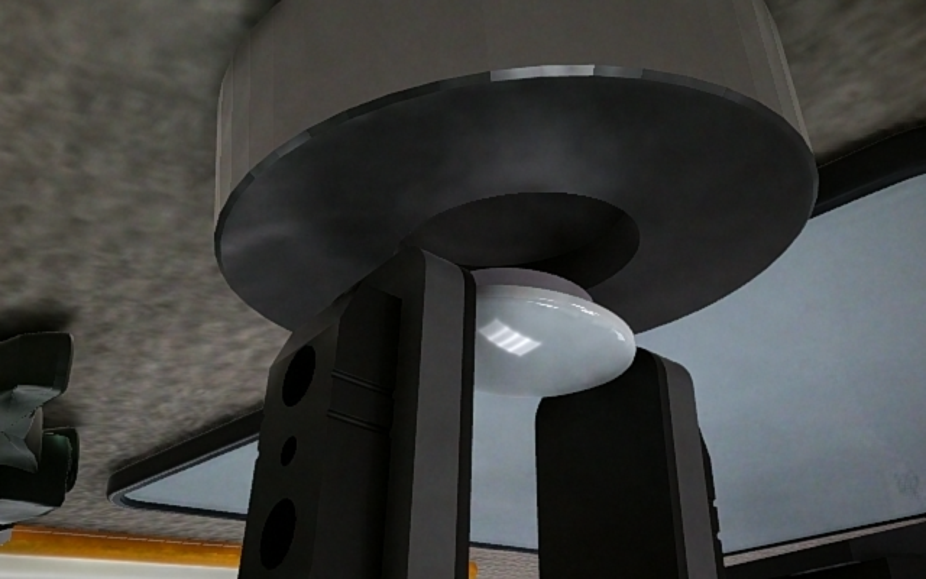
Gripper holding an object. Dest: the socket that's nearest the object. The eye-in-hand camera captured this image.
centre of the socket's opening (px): x=516, y=256
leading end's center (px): x=515, y=303
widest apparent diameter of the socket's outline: 249 px
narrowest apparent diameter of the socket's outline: 112 px
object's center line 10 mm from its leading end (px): x=509, y=379
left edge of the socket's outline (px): x=393, y=271
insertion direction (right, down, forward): [-0.09, -0.90, 0.42]
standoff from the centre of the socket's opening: 5 mm
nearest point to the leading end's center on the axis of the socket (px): x=520, y=291
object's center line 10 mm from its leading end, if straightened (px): x=524, y=379
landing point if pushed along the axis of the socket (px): x=511, y=269
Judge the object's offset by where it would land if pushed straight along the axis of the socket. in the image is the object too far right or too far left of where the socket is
too far left
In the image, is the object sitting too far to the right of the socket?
No
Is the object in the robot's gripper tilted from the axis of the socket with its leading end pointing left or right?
right
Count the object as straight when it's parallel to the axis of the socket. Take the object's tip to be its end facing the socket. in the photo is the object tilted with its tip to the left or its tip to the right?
right
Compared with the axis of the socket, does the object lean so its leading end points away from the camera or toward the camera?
away
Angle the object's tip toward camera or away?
toward
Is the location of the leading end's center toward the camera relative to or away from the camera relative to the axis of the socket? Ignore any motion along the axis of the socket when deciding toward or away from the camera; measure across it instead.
away
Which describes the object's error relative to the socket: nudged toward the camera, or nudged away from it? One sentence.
It's nudged away from the camera.
